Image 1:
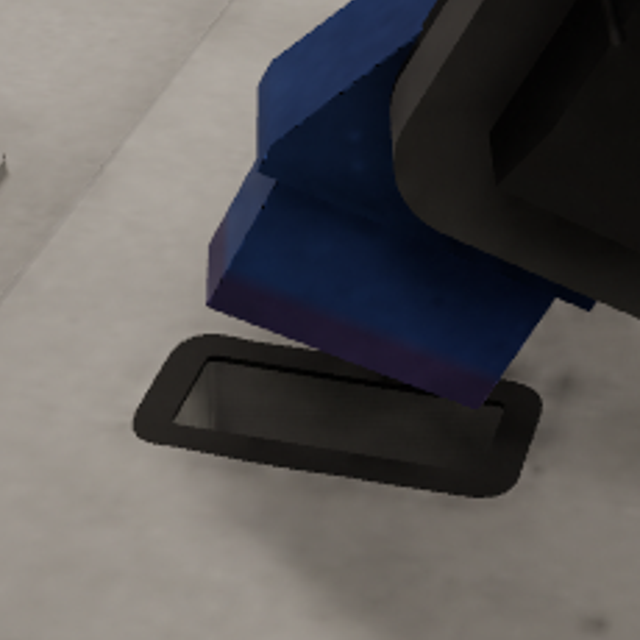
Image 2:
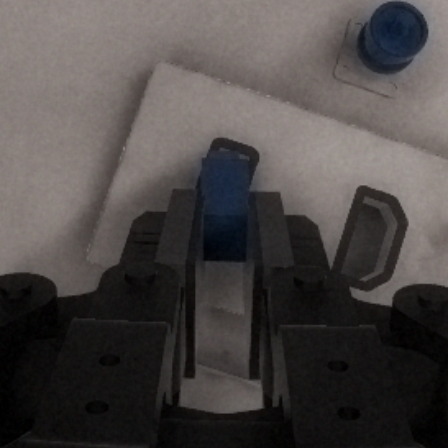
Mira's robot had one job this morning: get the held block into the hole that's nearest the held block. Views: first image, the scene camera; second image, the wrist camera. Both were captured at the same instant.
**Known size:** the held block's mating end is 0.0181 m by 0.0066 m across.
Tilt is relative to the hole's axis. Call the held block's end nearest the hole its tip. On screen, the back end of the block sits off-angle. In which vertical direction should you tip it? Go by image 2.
Up

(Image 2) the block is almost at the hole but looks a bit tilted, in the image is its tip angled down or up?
its tip is angled up.

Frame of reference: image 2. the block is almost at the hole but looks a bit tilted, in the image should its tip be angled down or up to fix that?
its tip should be angled down.

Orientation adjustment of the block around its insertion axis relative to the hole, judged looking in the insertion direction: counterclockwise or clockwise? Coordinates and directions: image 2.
clockwise

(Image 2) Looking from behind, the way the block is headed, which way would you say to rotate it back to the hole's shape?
Clockwise.

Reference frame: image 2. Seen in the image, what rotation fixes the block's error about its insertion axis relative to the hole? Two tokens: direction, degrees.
clockwise 18
